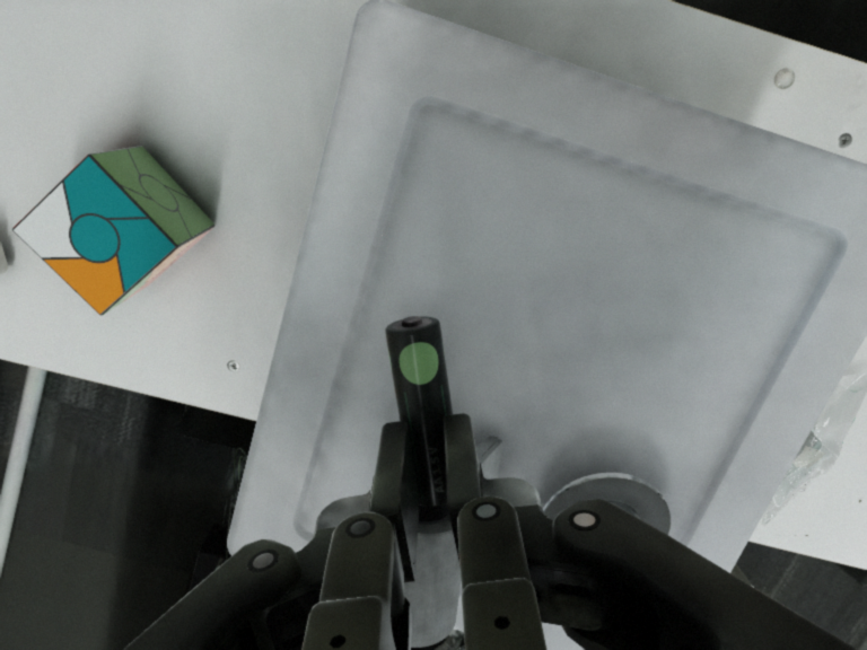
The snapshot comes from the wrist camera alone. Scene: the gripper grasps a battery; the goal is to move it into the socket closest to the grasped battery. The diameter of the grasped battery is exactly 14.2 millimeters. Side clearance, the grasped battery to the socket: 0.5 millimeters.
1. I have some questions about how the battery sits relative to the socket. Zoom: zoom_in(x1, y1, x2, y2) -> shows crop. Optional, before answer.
zoom_in(290, 280, 600, 590)
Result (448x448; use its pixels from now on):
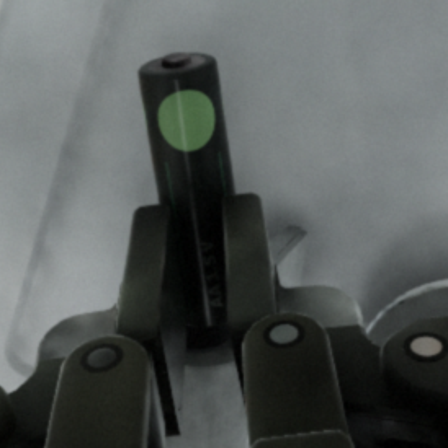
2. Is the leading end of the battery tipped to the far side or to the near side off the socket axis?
Near side
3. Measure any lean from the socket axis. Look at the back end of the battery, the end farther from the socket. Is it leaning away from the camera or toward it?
Away
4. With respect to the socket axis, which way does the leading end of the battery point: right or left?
Right
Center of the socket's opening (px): (194, 324)
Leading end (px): (214, 310)
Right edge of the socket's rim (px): (234, 328)
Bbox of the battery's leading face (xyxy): [177, 290, 251, 331]
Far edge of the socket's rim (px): (197, 301)
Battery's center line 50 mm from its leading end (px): (176, 59)
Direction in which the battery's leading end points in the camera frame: [0.14, 0.95, 0.27]
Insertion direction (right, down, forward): [-0.09, 0.94, 0.33]
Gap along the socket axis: 3 mm
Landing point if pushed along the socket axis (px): (213, 324)
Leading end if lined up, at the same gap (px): (195, 309)
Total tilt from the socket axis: 14°
